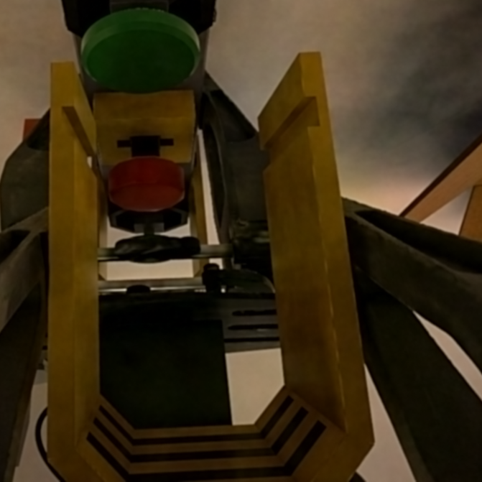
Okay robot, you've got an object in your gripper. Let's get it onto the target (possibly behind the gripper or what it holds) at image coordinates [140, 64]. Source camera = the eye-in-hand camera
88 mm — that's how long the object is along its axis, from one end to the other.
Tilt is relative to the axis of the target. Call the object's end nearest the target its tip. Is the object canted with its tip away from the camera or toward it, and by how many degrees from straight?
Tip toward the camera, 14°
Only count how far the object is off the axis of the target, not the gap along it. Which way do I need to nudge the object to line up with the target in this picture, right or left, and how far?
Left, 10.2 mm
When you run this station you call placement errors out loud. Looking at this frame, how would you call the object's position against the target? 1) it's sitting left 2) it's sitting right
2
